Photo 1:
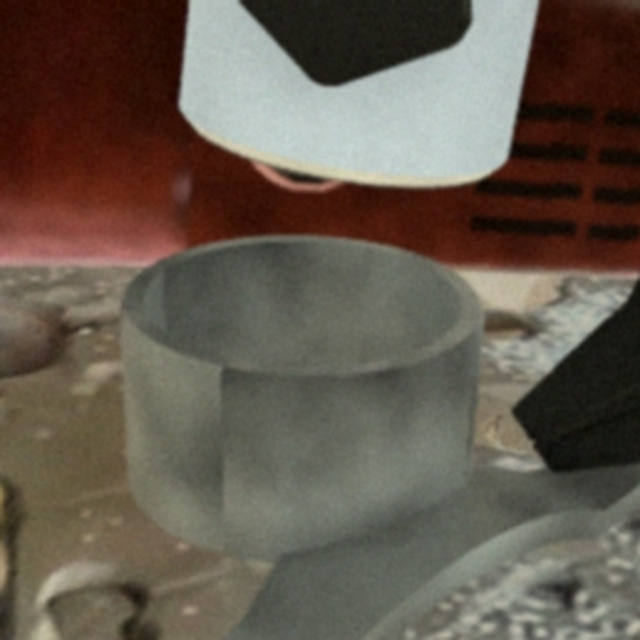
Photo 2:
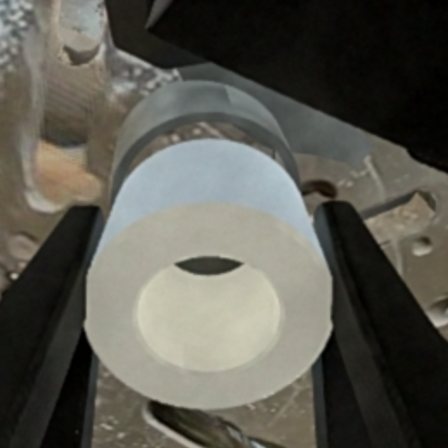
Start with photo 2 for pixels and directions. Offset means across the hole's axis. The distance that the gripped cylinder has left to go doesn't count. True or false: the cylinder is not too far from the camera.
True
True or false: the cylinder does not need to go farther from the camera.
False
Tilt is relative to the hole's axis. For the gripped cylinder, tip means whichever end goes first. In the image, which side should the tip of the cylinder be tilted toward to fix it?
Left
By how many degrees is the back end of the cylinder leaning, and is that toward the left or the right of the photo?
3.3°, toward the left.
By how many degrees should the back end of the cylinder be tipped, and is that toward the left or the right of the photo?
3.3°, toward the right.
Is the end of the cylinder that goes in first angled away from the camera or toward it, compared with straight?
away
